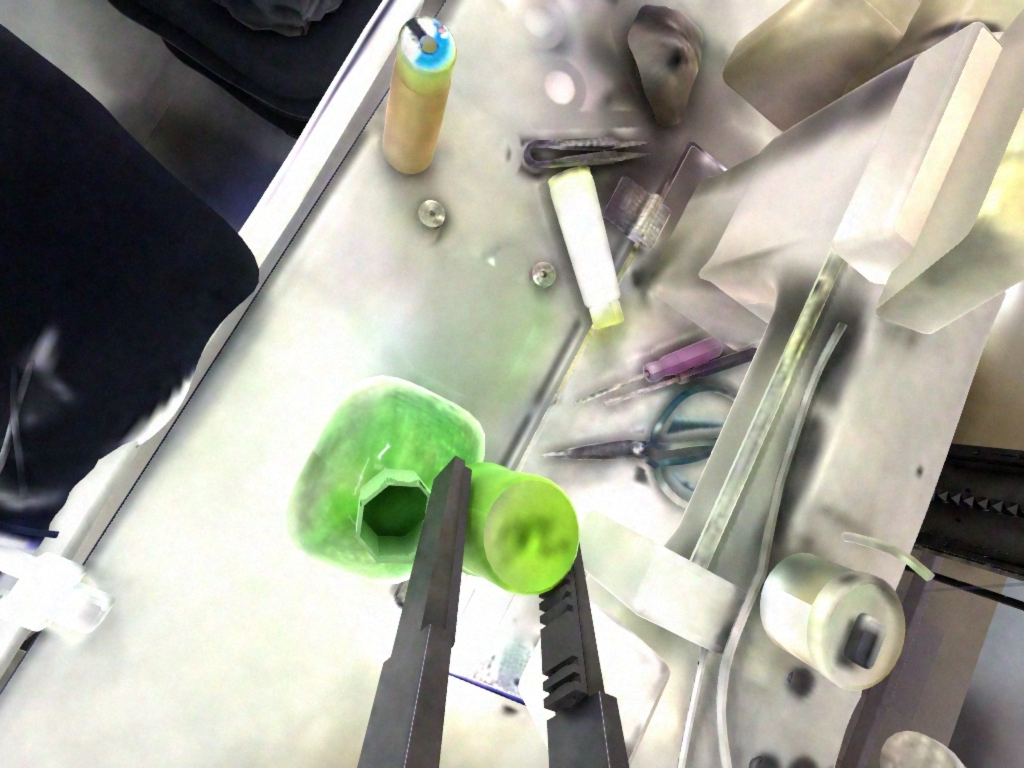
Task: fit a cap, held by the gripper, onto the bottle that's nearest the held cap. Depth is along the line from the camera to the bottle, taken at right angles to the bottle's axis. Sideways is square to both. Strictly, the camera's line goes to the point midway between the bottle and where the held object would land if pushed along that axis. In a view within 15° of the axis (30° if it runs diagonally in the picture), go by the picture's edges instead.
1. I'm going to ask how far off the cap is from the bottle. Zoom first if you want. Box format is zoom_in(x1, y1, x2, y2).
zoom_in(260, 280, 670, 690)
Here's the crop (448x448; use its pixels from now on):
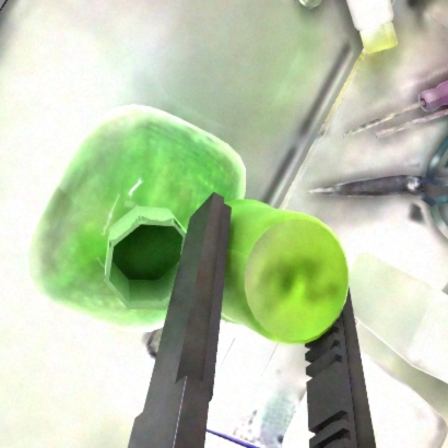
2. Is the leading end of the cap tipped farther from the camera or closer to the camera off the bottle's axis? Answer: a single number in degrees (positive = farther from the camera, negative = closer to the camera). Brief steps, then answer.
Leading end at (243, 259)
30 mm back along its center line: (290, 267)
If it were straight, that would be at (270, 289)
The difference has a component of 5.3 px closer to the camera
At about 3.67 px/mm, that's 5.3 / 3.67 = 1.4 mm
Its back end leans asin(1.4 / 30) = 3° that way, so its leading end points farther from the camera
=> 3
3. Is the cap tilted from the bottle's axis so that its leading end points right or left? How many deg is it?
14° left
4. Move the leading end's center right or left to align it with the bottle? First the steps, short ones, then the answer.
Leading end at (243, 259), bottle at (152, 265)
Gap along the axis ≈ 16.2 mm
Pushed straight on, it lands at (232, 247)
Its miss has a component of 78.1 px right
Scale that way ≈ 3.12 px/mm
Offset = 78.1 / 3.12 = 25.0 mm
=> Left
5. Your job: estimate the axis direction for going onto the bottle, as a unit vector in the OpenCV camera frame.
[-0.29, 0.00, 0.96]
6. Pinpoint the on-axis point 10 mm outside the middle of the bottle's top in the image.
(155, 273)
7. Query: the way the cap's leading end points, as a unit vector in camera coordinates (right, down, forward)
[-0.46, 0.16, 0.87]
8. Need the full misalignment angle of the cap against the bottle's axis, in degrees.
14
